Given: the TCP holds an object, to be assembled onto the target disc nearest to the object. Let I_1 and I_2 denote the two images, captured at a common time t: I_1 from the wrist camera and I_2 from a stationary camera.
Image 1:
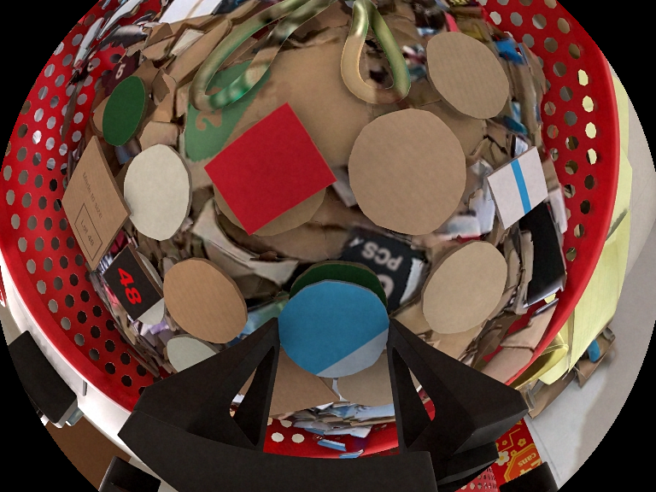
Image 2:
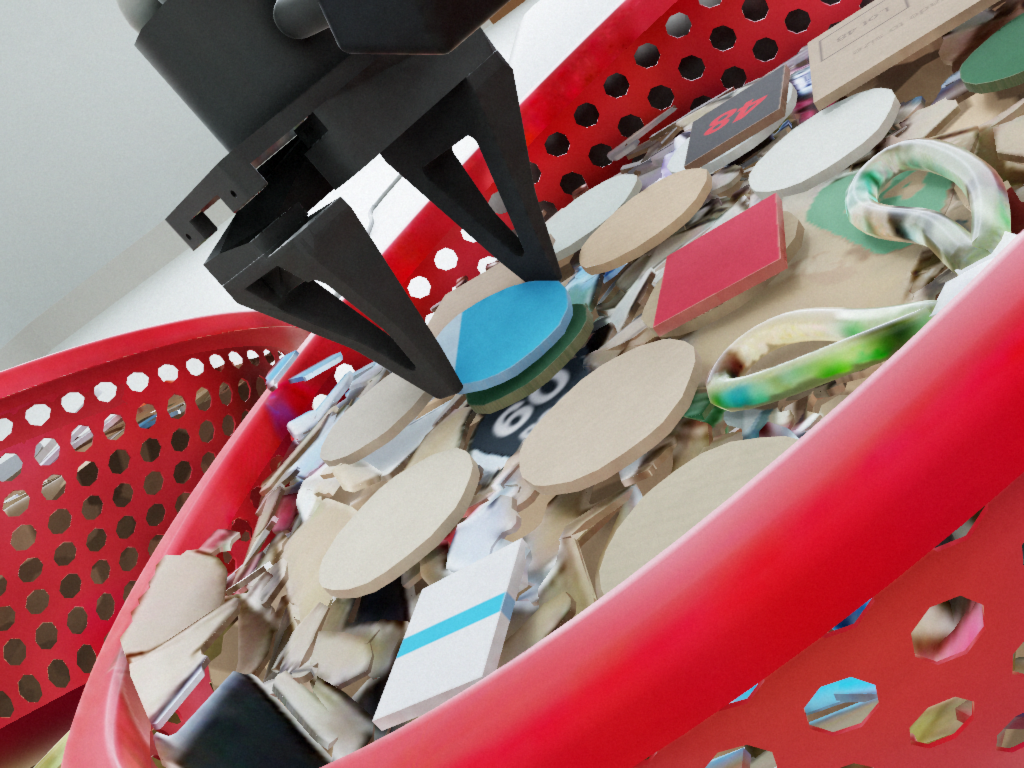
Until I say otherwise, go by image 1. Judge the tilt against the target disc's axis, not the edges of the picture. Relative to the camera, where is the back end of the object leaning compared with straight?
Toward the camera

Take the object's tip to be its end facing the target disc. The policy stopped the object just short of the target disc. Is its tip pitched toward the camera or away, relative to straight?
Its tip is pitched away from the camera.

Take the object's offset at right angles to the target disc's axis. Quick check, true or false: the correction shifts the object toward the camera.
True

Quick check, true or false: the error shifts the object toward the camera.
False
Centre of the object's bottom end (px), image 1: [333, 331]
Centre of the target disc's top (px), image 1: [338, 309]
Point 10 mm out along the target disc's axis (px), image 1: [338, 320]
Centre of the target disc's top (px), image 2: [523, 354]
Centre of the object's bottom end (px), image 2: [500, 338]
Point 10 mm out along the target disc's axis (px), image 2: [506, 332]
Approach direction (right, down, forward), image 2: [0.60, 0.74, 0.32]
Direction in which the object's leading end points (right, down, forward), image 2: [0.45, 0.75, 0.48]
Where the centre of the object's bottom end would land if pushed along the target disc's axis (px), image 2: [512, 353]
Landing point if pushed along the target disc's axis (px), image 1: [333, 323]

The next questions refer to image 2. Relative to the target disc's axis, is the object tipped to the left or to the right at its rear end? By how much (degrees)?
Right, 7°

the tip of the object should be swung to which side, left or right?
right
